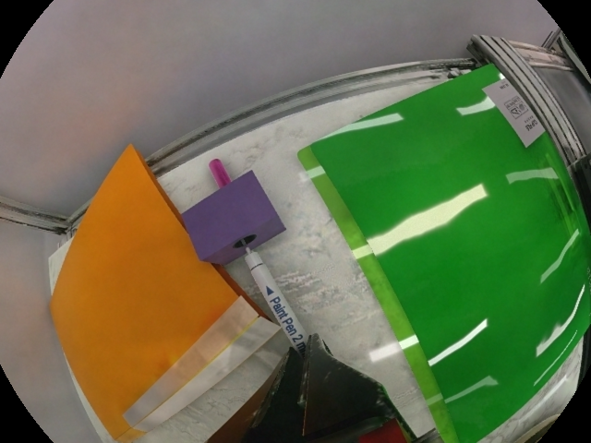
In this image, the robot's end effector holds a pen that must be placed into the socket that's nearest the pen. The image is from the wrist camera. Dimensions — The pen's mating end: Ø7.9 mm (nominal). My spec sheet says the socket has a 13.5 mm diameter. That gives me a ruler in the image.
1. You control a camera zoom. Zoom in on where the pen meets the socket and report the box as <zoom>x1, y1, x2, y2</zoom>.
<zoom>210, 200, 310, 300</zoom>
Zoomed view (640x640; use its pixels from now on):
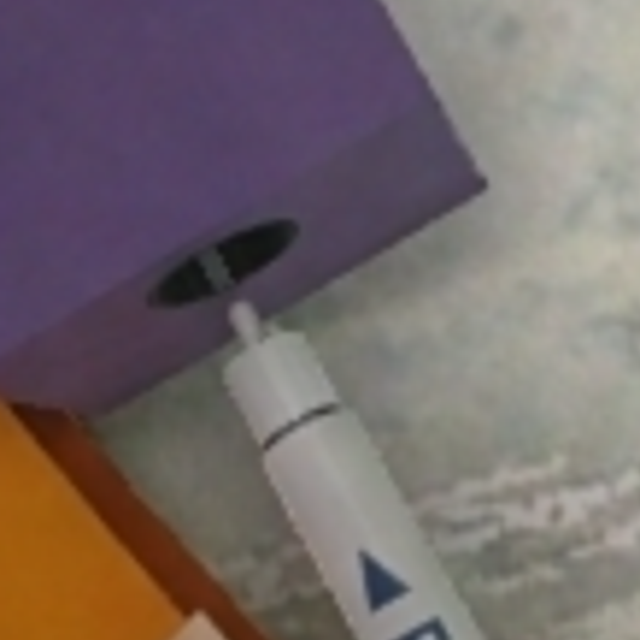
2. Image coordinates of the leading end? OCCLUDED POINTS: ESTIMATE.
(235, 303)
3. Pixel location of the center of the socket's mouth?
(223, 265)
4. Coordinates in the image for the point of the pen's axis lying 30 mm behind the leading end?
(396, 597)
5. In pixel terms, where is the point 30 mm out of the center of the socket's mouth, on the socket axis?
(381, 561)
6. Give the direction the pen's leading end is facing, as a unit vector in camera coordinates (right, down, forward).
[-0.51, -0.79, 0.34]
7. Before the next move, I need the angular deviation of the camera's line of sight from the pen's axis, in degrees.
70 degrees
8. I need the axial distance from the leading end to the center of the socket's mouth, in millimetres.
3.6 mm
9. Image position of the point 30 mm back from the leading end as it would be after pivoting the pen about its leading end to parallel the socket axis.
(396, 600)
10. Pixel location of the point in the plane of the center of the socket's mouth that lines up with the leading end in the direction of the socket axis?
(218, 268)
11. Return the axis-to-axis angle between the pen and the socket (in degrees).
6 degrees
